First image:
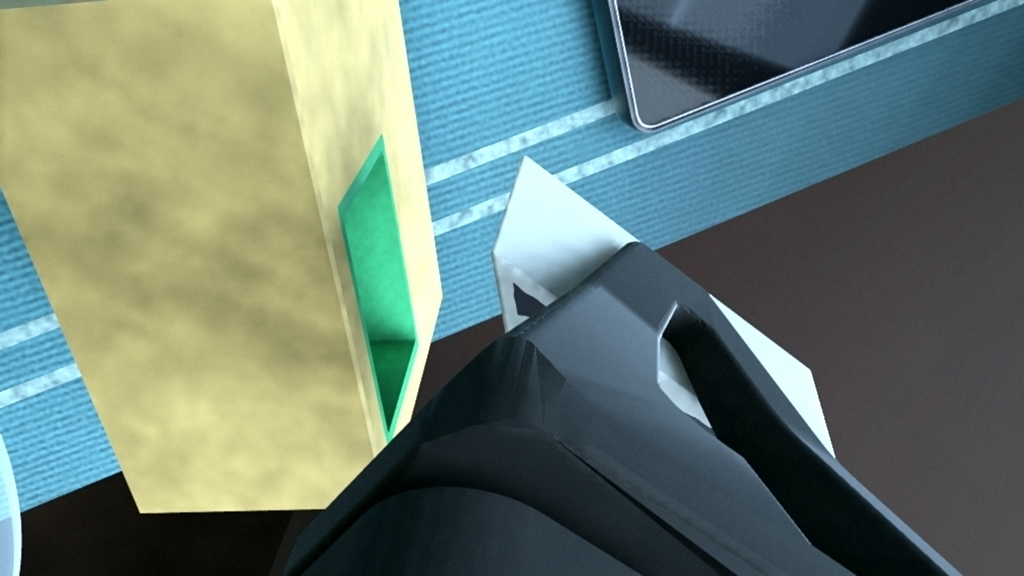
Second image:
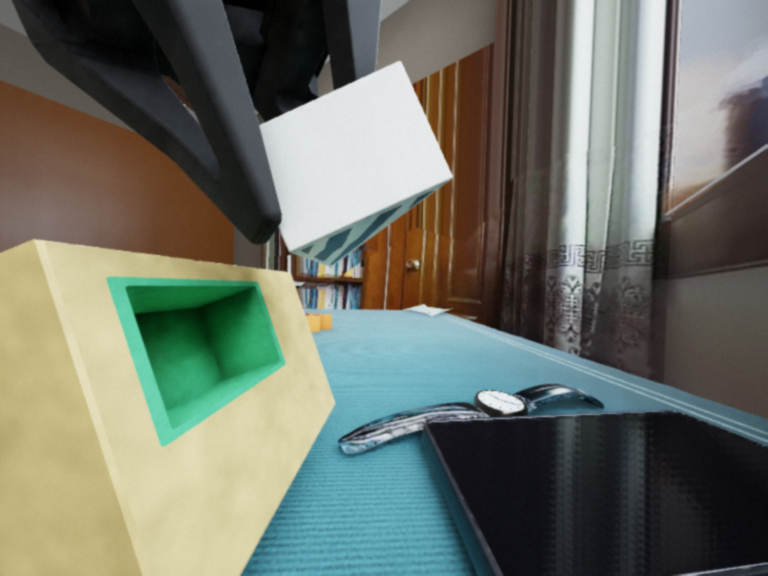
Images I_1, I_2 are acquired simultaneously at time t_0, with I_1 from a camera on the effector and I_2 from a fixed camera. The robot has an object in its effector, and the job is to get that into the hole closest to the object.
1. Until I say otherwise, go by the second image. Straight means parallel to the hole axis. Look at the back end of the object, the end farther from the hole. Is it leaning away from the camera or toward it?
Away
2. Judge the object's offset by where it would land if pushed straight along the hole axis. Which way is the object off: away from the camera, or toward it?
away
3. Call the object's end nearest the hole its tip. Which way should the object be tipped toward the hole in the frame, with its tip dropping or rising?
rising
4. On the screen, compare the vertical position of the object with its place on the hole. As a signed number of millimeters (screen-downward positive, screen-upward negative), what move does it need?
+24 mm
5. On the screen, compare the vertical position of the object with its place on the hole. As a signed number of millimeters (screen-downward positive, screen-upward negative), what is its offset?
-24 mm
